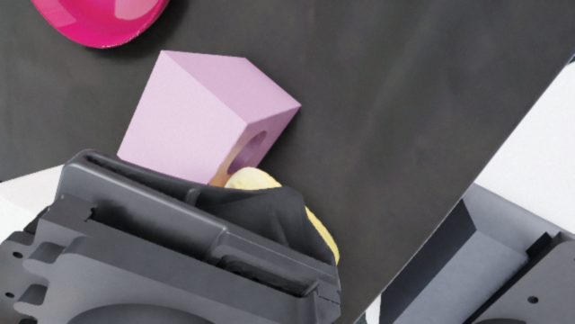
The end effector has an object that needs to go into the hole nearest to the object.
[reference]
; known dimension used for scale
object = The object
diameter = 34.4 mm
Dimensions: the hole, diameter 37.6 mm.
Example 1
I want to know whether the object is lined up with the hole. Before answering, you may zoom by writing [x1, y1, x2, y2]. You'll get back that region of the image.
[120, 100, 300, 280]
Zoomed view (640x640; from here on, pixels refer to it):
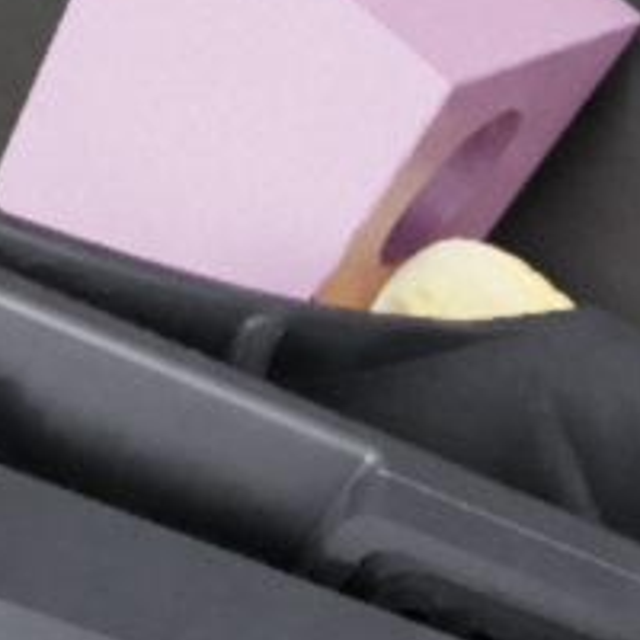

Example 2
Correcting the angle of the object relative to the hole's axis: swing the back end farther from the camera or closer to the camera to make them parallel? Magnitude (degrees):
farther, 0.7 degrees

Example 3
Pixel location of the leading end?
(393, 278)

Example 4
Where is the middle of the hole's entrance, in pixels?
(452, 188)

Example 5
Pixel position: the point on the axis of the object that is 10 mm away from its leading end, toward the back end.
(436, 314)

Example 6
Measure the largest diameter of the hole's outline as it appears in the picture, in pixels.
207 px

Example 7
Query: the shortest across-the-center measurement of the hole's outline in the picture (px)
44 px

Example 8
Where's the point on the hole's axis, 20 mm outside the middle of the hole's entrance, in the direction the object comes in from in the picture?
(535, 260)

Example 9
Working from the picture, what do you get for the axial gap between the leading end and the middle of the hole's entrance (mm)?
2.8 mm
